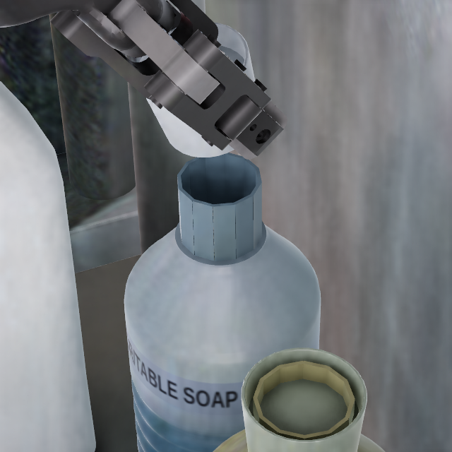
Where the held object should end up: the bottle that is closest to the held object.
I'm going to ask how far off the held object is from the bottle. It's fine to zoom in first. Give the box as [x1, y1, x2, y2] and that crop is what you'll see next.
[110, 70, 290, 250]
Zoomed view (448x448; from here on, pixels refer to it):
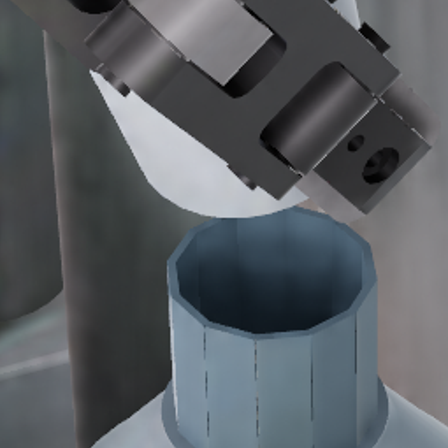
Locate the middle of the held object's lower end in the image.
[256, 126]
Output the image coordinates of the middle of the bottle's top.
[271, 270]
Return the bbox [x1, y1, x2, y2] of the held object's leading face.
[138, 35, 375, 220]
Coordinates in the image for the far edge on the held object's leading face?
[249, 38]
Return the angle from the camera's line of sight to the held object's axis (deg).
44°
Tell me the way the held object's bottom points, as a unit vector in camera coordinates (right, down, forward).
[0.23, 0.60, 0.77]
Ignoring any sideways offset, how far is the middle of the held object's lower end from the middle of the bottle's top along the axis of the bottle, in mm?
30 mm
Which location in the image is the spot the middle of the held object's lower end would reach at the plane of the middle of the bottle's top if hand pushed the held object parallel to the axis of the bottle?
[260, 272]
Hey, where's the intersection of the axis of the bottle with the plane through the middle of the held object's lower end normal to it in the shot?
[267, 124]
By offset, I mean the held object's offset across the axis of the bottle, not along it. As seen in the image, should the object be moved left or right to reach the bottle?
Right
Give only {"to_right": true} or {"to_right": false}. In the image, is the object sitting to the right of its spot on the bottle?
{"to_right": false}
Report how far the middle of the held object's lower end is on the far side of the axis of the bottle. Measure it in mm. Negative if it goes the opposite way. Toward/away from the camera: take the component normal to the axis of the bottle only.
0
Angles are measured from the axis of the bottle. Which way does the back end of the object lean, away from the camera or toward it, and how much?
Toward the camera, 10 degrees.
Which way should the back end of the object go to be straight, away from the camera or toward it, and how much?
Away from the camera, 10 degrees.
